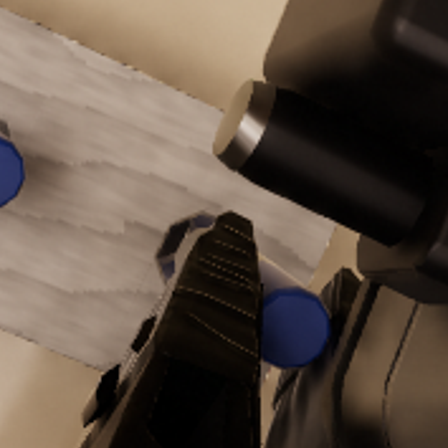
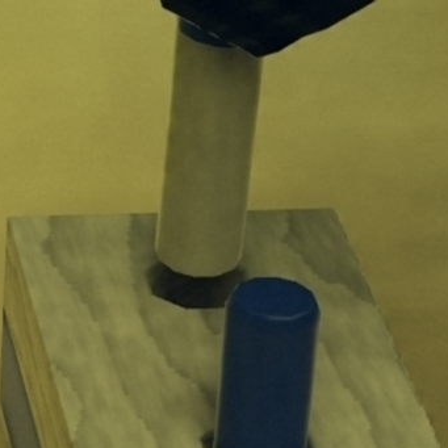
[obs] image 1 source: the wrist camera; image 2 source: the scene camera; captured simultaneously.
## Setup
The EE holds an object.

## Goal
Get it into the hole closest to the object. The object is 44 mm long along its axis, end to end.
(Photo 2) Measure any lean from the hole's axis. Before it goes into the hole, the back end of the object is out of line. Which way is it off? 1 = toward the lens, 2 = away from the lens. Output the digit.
1

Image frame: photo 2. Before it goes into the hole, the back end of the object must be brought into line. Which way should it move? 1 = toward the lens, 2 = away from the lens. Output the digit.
2
